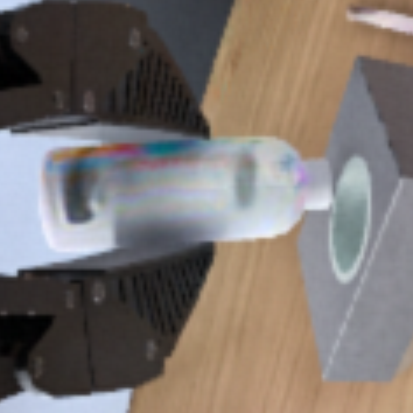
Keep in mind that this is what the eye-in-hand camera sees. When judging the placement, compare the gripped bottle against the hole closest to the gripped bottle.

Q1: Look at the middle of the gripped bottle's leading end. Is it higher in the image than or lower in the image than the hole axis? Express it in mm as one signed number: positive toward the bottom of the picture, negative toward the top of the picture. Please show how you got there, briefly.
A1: Leading end at (326, 183), hole at (348, 219)
Gap along the axis ≈ 5.5 mm
Pushed straight in, it lands at (343, 185)
Its miss has a component of 32.5 px toward the top of the picture
Scale that way ≈ 3.25 px/mm
Offset = 32.5 / 3.25 = 10.0 mm
So: -10.0
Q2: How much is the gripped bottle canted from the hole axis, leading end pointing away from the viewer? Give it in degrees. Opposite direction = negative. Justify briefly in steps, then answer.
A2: If it were straight, the gripped bottle would be seen about 74° from end-on
It's seen about 77° from end-on
Its back end leans 77 - 74 = 3° away from the viewer, so its leading end points toward the viewer
So: -3
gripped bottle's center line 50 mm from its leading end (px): (165, 192)
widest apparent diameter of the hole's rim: 107 px
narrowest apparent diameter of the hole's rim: 33 px
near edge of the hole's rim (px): (366, 222)
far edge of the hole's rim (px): (333, 216)
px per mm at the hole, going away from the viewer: 1.0
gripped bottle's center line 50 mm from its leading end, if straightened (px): (166, 165)
